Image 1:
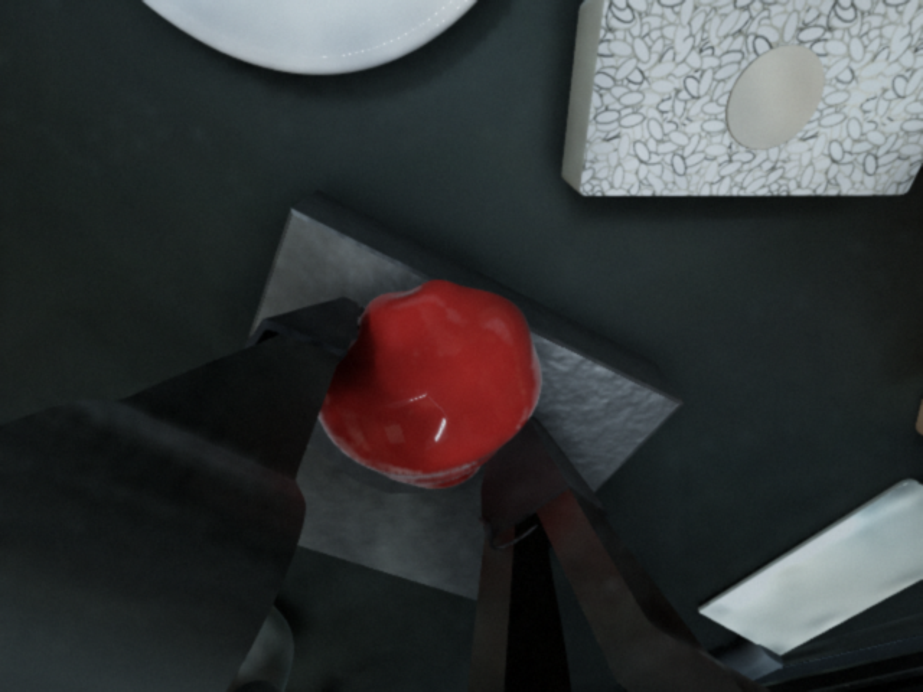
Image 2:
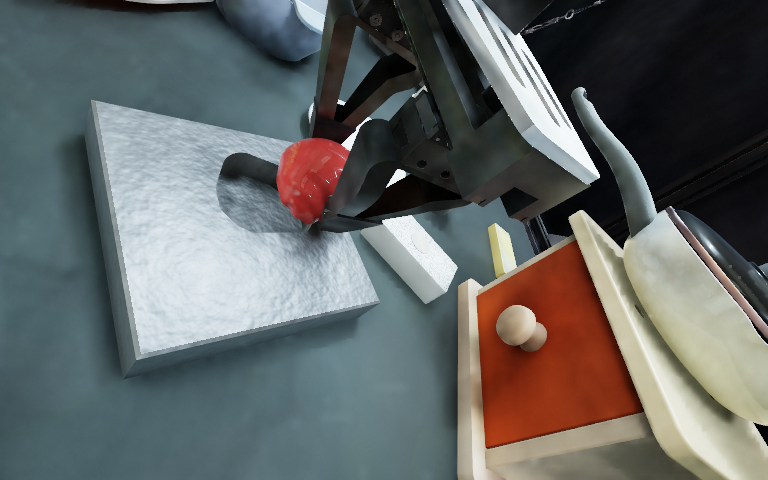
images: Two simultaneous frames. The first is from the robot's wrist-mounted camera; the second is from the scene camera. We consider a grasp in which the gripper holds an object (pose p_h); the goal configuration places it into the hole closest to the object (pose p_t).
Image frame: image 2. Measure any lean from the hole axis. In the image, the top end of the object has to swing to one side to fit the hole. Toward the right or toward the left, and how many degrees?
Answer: Toward the left, 6°

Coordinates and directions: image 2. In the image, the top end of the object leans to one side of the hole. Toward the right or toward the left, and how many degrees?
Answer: Toward the right, 6°

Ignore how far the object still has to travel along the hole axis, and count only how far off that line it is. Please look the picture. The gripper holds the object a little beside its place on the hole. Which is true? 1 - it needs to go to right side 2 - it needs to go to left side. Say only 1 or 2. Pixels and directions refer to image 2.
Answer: 2

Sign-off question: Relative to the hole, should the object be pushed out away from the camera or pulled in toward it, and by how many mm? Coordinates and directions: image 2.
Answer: In toward the camera, 17.2 mm
